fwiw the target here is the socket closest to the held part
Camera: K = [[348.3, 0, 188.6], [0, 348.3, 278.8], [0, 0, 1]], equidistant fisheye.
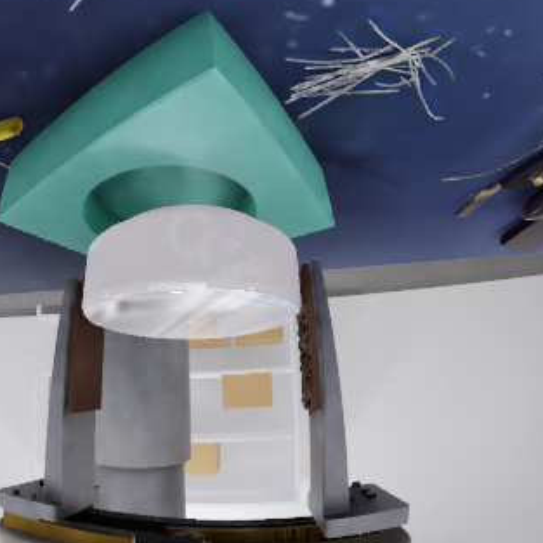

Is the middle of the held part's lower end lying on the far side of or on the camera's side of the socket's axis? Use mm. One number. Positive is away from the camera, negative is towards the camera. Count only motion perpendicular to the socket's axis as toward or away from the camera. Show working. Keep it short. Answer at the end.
Leading end at (192, 246), socket at (169, 218)
Gap along the axis ≈ 22.1 mm
Pushed straight in, it lands at (191, 198)
Its miss has a component of 20.0 px towards the camera
Scale that way ≈ 1.16 px/mm
Offset = 20.0 / 1.16 = 17.2 mm
Final answer: -17.2
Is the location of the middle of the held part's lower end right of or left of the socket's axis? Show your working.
Leading end at (192, 246), socket at (169, 218)
Gap along the axis ≈ 22.1 mm
Pushed straight in, it lands at (191, 198)
Its miss has a component of 21.7 px right
Scale that way ≈ 2.28 px/mm
Offset = 21.7 / 2.28 = 9.5 mm
Final answer: right
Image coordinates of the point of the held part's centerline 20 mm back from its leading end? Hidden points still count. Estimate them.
(192, 295)
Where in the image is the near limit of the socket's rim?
(166, 165)
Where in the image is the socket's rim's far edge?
(171, 253)
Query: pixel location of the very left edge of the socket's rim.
(84, 221)
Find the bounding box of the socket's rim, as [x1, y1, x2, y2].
[82, 165, 257, 253]
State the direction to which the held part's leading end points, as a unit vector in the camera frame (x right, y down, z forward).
[0.00, -0.94, 0.34]
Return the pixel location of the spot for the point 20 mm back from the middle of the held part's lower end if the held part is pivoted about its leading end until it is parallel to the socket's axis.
(193, 295)
